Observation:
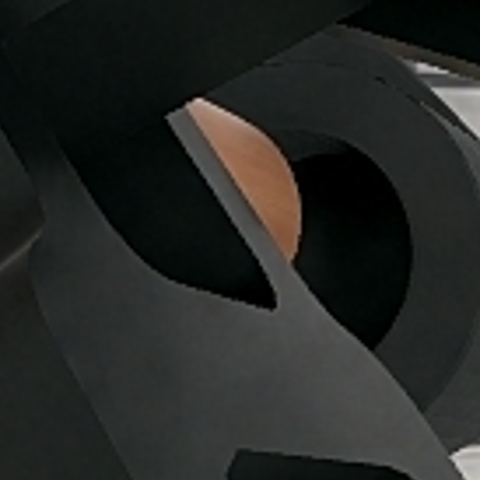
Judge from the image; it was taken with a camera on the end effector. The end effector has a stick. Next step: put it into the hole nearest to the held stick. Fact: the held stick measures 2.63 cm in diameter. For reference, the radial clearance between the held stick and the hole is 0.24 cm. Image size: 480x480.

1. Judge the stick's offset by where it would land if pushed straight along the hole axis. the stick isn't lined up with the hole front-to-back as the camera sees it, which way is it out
back, away from the camera
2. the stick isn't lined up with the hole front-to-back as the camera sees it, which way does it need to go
forward, toward the camera
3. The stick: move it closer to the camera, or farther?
Closer
